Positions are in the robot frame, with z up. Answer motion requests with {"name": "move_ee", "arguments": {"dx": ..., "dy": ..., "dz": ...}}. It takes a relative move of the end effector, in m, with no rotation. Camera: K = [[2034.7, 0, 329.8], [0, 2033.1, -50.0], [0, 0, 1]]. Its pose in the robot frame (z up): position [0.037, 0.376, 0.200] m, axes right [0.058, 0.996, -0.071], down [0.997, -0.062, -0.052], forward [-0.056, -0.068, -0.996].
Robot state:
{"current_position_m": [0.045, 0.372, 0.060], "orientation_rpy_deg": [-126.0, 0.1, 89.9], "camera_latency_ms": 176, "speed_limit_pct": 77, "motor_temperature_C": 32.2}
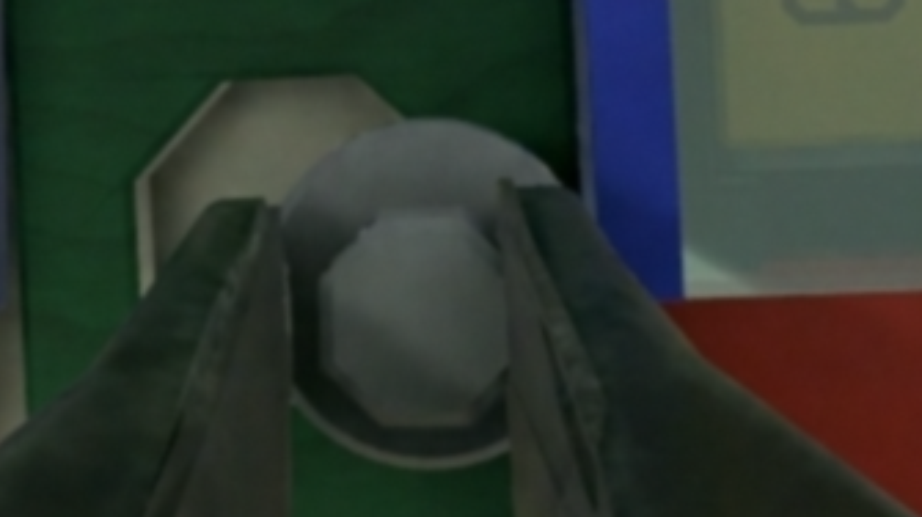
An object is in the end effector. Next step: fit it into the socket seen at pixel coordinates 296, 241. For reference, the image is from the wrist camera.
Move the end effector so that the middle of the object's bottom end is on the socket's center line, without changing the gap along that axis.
{"name": "move_ee", "arguments": {"dx": -0.002, "dy": -0.012, "dz": 0.000}}
